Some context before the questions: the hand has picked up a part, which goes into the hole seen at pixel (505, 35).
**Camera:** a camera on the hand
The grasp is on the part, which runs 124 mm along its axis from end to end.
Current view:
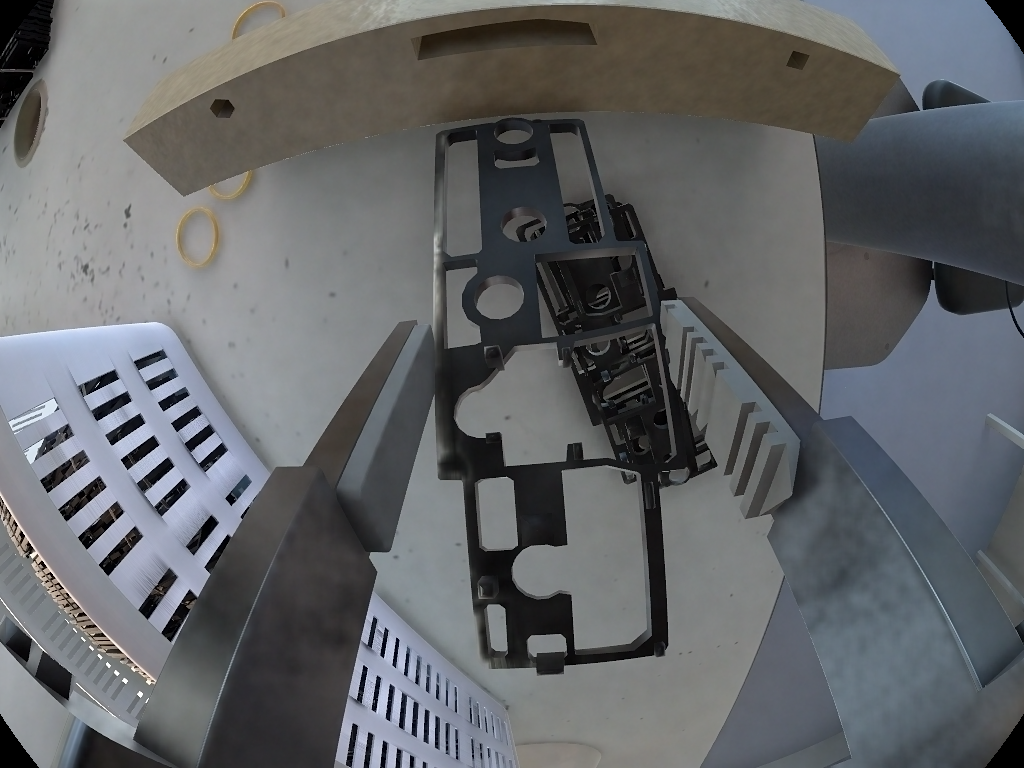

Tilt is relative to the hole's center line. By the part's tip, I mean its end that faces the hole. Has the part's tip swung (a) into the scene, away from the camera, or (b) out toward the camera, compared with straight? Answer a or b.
a

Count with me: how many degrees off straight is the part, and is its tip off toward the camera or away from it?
2 degrees, away from the camera.

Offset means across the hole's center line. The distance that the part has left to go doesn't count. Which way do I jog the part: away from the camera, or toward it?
toward
